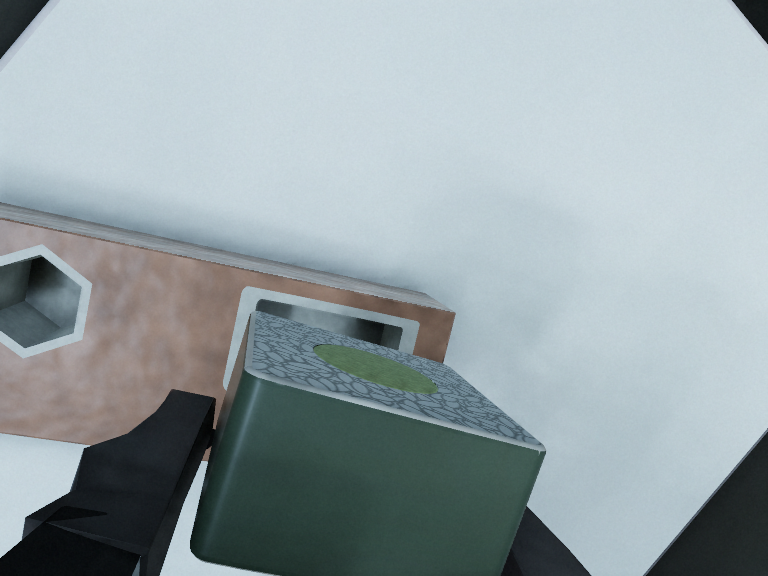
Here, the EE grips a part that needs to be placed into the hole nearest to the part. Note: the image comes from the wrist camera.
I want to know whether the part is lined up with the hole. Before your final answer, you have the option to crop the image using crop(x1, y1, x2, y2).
crop(140, 150, 520, 530)
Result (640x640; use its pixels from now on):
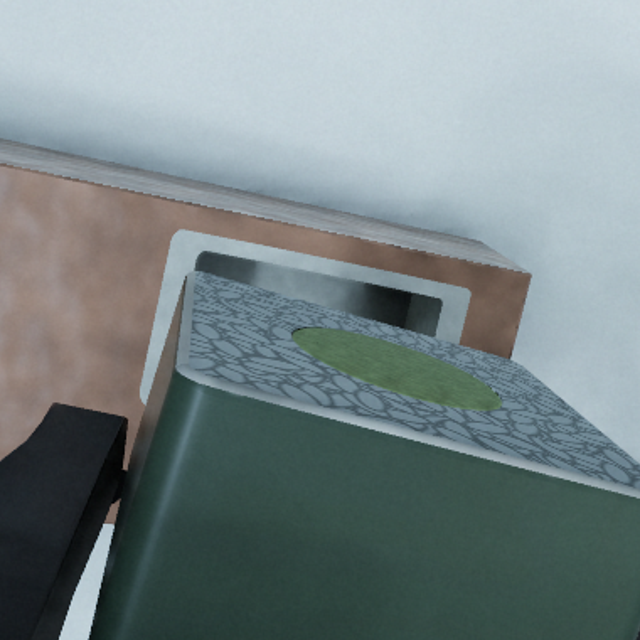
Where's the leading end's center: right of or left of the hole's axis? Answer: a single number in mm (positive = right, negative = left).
-0.8
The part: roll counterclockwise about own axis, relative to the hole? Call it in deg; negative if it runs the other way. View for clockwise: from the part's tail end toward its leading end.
-5
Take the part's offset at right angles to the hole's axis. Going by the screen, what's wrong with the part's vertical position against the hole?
It's high
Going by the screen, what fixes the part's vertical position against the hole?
Bring it lower
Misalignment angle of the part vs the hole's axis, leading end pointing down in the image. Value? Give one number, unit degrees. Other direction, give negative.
-1
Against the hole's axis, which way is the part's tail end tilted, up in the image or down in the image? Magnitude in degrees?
1 deg down
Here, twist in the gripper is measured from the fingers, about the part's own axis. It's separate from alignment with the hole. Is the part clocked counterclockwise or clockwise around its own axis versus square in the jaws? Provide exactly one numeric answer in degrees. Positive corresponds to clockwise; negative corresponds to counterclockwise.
2
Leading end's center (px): [332, 405]
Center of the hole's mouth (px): [308, 345]
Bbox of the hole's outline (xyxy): [167, 248, 444, 435]
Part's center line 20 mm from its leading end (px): [356, 485]
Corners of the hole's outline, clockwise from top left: [198, 248], [444, 297], [411, 435], [167, 394]
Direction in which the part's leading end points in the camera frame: [-0.18, -0.16, 0.97]
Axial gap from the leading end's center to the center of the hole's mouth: 47.1 mm
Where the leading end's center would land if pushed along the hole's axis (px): [302, 304]
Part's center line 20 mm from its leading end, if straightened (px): [355, 483]
